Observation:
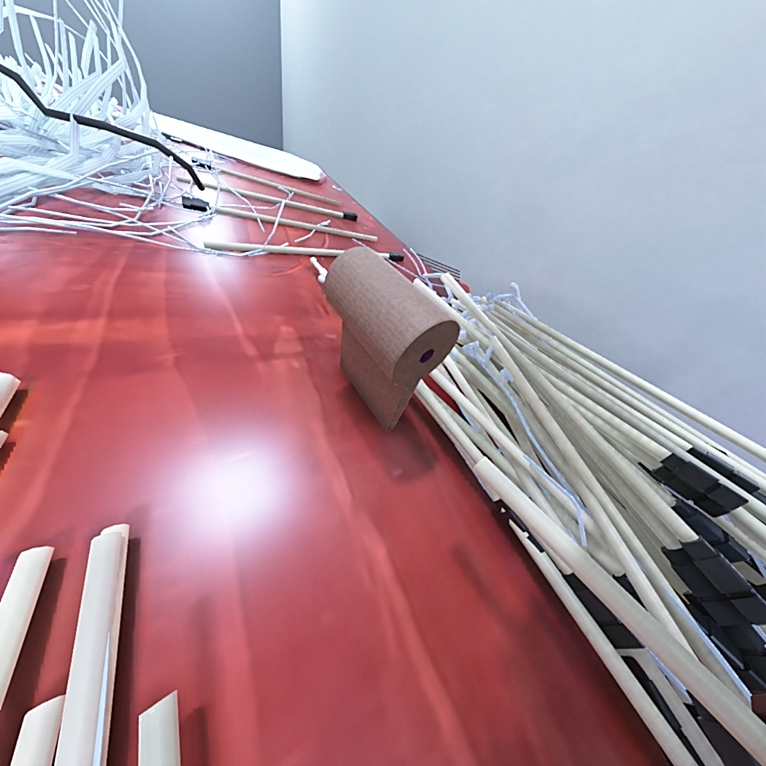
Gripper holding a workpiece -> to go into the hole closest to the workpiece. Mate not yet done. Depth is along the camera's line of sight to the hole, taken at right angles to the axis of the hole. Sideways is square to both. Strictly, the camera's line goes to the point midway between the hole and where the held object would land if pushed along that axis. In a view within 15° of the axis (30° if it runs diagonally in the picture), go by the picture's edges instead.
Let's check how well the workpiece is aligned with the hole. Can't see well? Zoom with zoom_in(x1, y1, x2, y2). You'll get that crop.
zoom_in(330, 280, 610, 560)
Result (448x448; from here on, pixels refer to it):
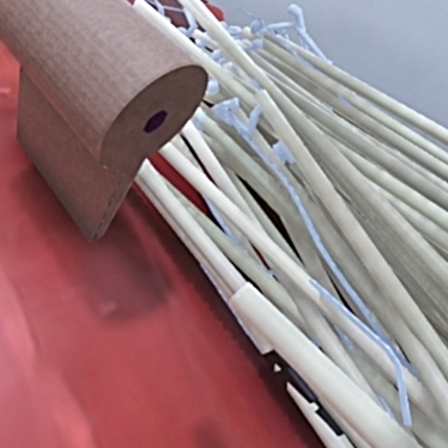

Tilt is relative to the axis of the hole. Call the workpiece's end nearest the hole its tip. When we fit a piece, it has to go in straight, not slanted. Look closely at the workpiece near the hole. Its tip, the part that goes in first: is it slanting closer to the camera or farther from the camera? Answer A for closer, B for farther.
B

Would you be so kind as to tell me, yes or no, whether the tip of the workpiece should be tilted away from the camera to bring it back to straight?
No
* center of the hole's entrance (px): [155, 122]
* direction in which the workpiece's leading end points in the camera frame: [-0.59, -0.62, 0.52]
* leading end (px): [238, 291]
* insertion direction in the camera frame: [-0.55, -0.70, 0.44]
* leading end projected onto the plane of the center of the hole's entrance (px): [119, 154]

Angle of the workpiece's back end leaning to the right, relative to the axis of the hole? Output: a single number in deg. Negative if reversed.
5
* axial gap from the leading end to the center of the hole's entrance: 35 mm
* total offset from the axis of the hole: 10 mm
